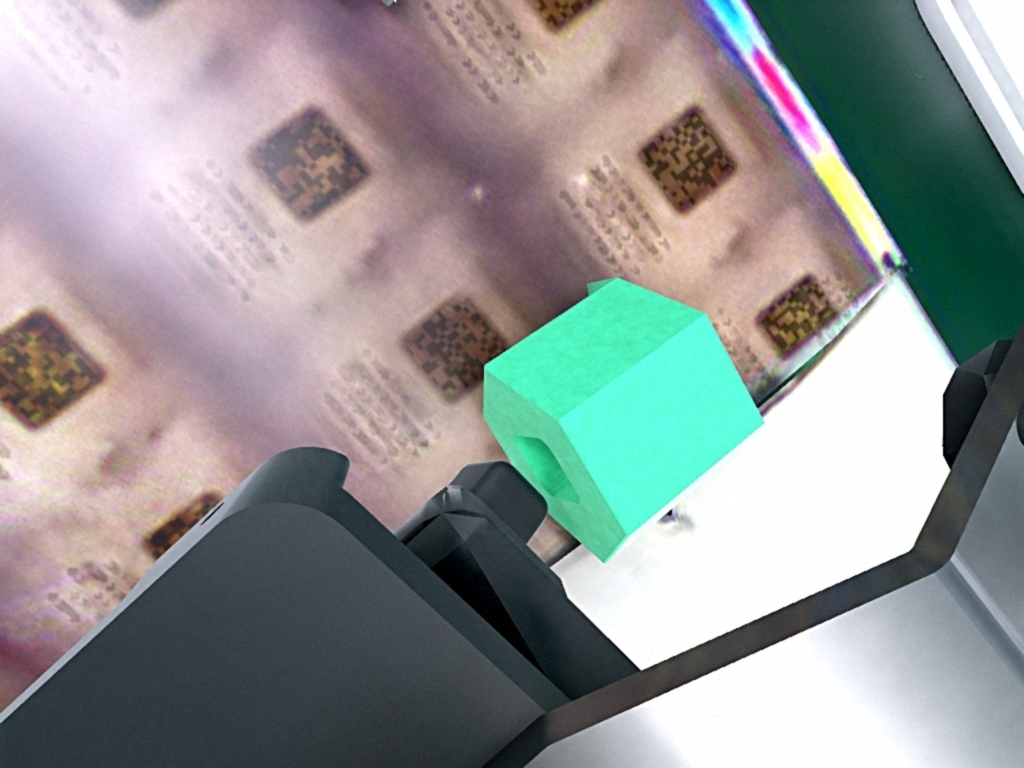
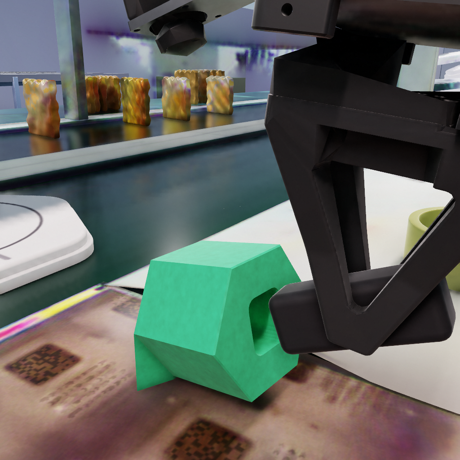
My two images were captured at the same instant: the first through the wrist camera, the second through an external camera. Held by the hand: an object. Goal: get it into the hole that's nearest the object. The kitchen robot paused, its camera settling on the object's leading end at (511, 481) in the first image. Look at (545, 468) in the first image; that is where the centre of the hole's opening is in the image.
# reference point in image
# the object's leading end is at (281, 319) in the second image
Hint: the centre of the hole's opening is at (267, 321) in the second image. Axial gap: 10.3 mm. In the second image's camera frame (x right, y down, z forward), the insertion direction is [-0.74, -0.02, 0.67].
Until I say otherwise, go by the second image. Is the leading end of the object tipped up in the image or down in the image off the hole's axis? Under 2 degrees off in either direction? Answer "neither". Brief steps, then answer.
Leading end at (281, 319)
50 mm back along its center line: (422, 300)
If it were straight, that would be at (418, 343)
The difference has a component of 44.0 px up in the image
At about 3.3 px/mm, that's 44.0 / 3.3 = 13.3 mm
Its tail end leans asin(13.3 / 50) = 15° that way, so its leading end points down in the image
So: down

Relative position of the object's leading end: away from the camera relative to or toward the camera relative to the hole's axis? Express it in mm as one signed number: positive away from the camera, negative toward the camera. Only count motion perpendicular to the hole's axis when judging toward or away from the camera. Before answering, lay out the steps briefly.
The second image: leading end at (281, 319), hole at (267, 321)
The first image: leading end at (511, 481), hole at (545, 468)
Let g be the gap along the axis, d the offset away from the second image's camera, and s the offset downward in the second image
s ≈ -1.6 mm
In the second image it looks 5.1 mm out along the axis: 0.8 g + 0.6 d = 5.1
In the first image it looks -2.5 mm across the axis (down is positive): 0.69 d - 0.72 s = -2.5
Solving: g = 10.3 mm, d = -5.3 mm
So: -5.3

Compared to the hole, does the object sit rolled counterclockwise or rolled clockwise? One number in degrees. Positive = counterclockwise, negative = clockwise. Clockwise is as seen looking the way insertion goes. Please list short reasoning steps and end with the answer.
Across its leading end, its midline runs from (273, 293) to (289, 345)
Matched to the hole, that would run from (273, 293) to (289, 345)
So it's rolled about 0°
So: 0

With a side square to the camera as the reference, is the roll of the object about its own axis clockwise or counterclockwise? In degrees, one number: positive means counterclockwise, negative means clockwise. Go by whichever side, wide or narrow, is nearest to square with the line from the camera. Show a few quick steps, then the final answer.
Across its leading end, its midline runs from (273, 293) to (289, 345)
Square to the camera, that would run from (277, 291) to (286, 347)
So it's rolled about 19° counterclockwise
So: 19

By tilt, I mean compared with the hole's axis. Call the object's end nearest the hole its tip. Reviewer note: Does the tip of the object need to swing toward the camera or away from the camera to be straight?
The tip needs to swing 6° away from the camera.

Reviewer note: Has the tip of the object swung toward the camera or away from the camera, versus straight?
The tip has swung 6° toward the camera.

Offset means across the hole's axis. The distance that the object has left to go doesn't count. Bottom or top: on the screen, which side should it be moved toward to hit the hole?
bottom

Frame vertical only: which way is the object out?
Toward the top
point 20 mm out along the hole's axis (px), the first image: (482, 515)
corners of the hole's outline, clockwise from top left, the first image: (510, 434), (544, 438), (585, 506), (546, 494)
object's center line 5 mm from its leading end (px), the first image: (499, 496)
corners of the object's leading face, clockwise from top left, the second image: (263, 301), (282, 285), (298, 335), (280, 355)
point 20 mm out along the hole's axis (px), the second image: (311, 329)
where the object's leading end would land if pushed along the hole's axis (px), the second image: (259, 315)
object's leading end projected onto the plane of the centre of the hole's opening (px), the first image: (543, 456)

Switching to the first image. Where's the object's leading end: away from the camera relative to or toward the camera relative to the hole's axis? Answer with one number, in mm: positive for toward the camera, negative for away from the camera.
5.0
